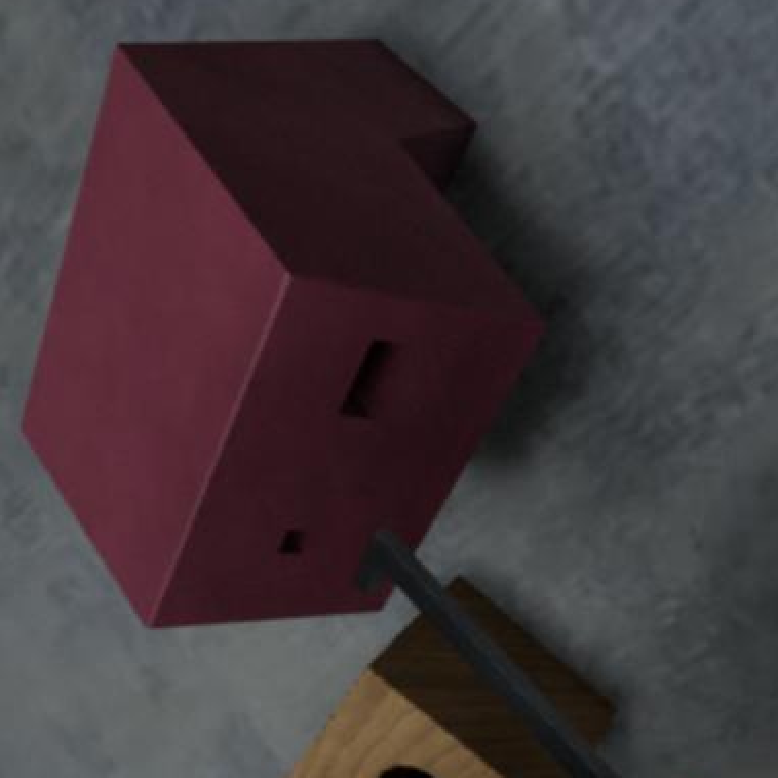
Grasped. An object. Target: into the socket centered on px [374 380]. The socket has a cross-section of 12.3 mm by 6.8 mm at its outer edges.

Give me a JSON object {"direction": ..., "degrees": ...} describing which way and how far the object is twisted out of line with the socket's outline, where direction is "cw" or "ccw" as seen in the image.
{"direction": "ccw", "degrees": 5}
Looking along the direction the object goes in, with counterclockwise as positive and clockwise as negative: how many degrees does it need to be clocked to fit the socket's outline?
-5°
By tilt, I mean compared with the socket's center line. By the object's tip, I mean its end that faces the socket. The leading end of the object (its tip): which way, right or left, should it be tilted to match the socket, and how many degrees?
Right, 6°
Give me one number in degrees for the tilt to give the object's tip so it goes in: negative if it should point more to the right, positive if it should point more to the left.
-6°
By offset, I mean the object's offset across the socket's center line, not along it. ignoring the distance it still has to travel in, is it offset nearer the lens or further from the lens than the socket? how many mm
nearer the lens, 7.4 mm
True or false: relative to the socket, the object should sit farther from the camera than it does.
True
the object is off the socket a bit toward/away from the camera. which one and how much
toward, 7.4 mm
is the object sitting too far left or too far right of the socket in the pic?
too far left
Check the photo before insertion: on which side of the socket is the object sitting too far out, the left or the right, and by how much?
The left, 14.1 mm
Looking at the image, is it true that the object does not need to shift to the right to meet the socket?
No
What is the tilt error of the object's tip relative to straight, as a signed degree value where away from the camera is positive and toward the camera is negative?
-6°
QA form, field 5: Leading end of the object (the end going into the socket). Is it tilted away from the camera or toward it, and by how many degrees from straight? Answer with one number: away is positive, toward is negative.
-6°
